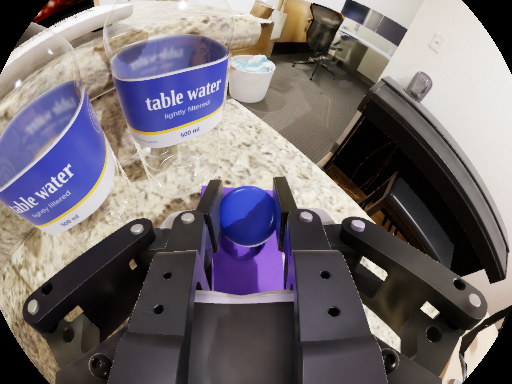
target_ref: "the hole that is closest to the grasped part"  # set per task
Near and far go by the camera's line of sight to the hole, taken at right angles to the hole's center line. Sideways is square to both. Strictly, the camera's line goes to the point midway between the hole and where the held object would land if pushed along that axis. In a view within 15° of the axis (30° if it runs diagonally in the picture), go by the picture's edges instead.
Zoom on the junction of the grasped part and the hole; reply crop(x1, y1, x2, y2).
crop(180, 160, 300, 280)
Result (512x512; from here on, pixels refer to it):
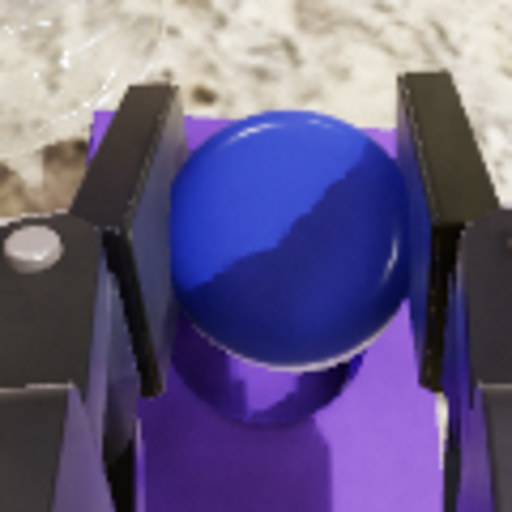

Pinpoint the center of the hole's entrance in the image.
(266,320)

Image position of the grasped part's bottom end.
(295,255)

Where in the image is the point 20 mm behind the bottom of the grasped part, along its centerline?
(286,227)

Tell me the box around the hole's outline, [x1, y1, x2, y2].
[161, 224, 369, 422]

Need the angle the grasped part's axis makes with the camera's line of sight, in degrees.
9 deg

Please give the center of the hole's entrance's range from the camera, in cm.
13.0 cm

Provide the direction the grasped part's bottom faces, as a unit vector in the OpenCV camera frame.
[0.01, 0.30, 0.96]

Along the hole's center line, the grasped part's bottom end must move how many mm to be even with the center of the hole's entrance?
20.9 mm

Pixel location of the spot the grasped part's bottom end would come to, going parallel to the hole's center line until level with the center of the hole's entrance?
(274,304)

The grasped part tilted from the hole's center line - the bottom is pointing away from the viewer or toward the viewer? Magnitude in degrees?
away, 16 deg

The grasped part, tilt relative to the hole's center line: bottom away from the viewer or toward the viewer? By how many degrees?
away, 16 deg

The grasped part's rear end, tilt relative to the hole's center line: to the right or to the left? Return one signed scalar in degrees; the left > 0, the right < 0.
6

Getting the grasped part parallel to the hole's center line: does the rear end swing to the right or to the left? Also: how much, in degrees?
right, 6 deg

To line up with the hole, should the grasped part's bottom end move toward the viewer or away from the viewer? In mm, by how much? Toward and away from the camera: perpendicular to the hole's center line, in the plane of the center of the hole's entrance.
toward, 3.0 mm

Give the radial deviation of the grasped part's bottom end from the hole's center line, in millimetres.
3.0 mm
